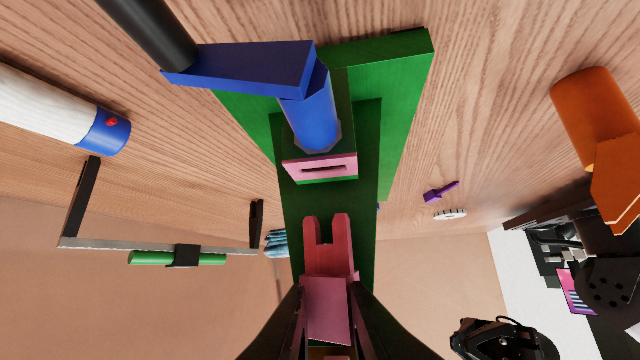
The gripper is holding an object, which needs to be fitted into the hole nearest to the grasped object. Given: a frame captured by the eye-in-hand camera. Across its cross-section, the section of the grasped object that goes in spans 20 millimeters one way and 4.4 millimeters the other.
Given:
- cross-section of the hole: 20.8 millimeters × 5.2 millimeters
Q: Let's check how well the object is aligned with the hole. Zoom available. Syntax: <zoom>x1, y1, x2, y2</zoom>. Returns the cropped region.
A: <zoom>190, 110, 440, 360</zoom>
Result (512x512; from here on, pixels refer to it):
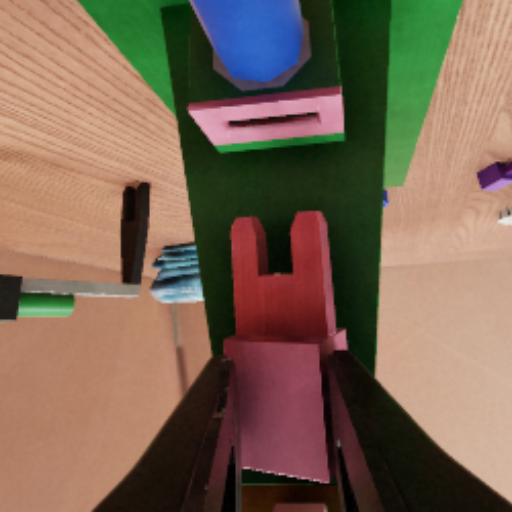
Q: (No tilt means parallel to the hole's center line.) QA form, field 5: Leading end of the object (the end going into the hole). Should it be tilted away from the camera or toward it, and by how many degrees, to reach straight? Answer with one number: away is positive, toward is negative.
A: 10°
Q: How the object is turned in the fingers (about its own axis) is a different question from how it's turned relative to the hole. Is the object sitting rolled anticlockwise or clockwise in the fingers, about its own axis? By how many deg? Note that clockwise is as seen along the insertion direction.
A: anticlockwise, 28°
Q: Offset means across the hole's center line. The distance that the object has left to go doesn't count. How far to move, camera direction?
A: 1.7 mm away from the camera.
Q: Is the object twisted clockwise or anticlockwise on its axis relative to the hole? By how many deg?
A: anticlockwise, 20°
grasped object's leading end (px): [276, 214]
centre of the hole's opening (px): [271, 122]
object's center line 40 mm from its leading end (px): [291, 428]
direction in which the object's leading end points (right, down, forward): [-0.07, -0.98, 0.19]
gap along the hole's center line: 21.1 mm
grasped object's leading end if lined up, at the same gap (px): [275, 216]
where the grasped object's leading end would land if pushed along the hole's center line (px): [271, 119]
